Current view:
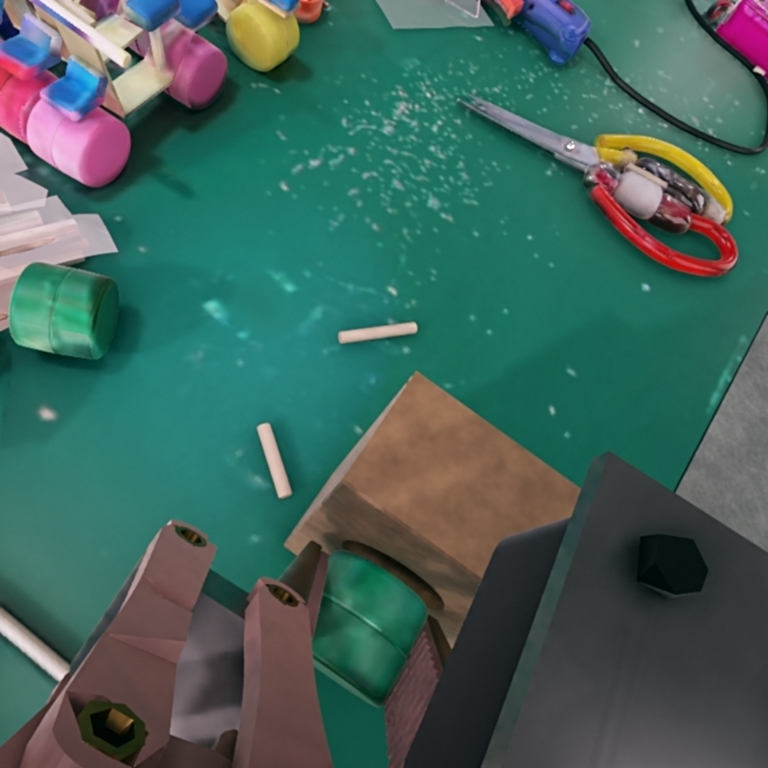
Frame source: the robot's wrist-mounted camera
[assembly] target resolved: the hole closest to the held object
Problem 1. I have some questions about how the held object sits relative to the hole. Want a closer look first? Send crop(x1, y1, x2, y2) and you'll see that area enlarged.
crop(270, 490, 490, 710)
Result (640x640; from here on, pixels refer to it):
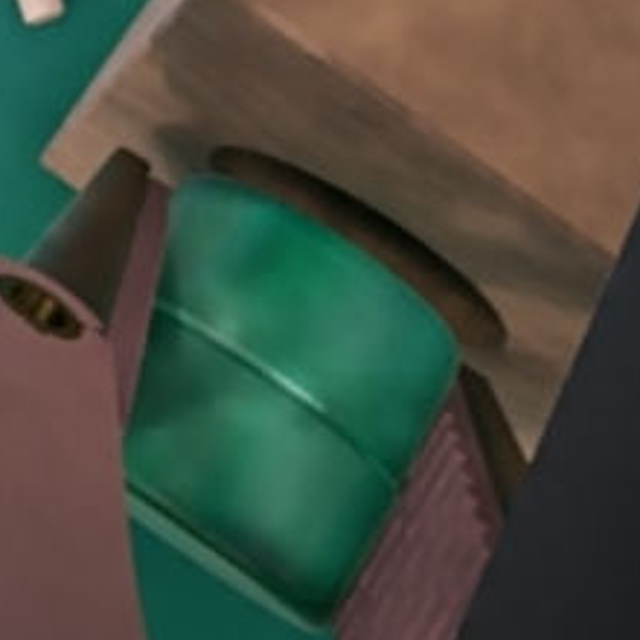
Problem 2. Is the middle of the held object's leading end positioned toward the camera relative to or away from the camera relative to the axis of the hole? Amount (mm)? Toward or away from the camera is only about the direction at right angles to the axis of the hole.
toward, 0.3 mm
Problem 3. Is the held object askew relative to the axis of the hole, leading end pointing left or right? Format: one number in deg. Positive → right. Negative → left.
0
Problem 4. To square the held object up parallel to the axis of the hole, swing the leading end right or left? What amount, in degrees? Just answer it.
0°
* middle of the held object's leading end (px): [321, 264]
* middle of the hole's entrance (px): [352, 248]
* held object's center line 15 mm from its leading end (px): [237, 409]
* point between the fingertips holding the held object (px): [249, 358]
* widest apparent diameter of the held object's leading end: 333 px
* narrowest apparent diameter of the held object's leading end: 71 px
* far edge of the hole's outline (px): [333, 282]
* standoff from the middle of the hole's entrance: 3.0 mm
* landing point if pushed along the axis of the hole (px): [336, 237]
